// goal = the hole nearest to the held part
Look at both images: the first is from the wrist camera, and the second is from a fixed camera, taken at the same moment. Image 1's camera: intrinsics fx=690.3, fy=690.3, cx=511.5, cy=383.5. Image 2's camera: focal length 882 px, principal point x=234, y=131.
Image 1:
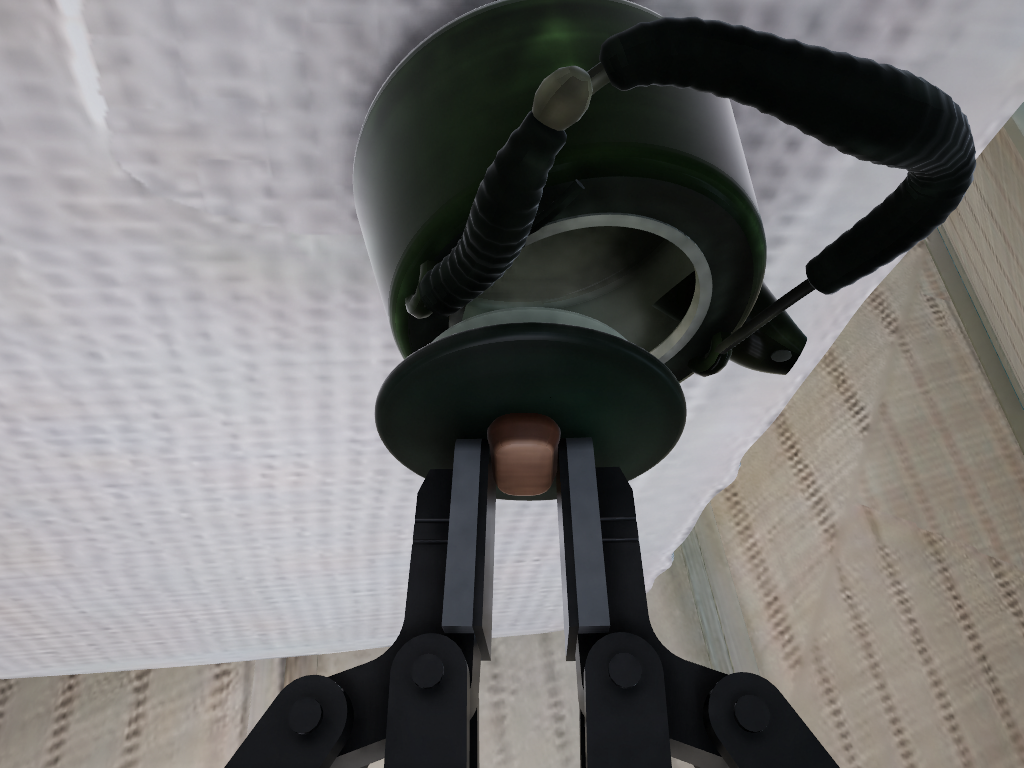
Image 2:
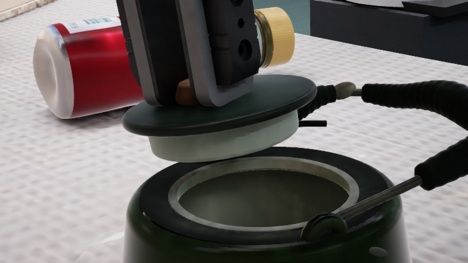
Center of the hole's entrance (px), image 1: x=581, y=321
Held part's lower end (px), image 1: x=529, y=379
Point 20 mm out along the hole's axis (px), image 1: x=600, y=392
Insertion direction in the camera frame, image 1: [-0.14, -0.79, 0.60]
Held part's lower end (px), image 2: x=225, y=139
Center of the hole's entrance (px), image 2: x=263, y=189
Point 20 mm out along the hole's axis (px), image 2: x=261, y=128
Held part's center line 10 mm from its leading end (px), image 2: x=220, y=108
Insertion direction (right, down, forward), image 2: [0.04, 0.94, 0.33]
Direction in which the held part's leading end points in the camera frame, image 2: [0.17, 0.95, 0.25]
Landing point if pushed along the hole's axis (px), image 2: x=227, y=180
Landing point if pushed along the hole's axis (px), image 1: x=519, y=330
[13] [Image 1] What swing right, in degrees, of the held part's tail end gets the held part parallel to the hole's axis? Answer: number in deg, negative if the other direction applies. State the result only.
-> 9
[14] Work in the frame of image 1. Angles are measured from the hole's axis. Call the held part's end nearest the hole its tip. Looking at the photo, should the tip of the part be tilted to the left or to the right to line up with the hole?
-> To the left.
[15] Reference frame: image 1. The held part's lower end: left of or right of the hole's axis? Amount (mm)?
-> Left, 13.9 mm
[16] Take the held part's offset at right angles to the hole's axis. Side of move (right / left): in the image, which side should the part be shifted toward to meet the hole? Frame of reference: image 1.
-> Right
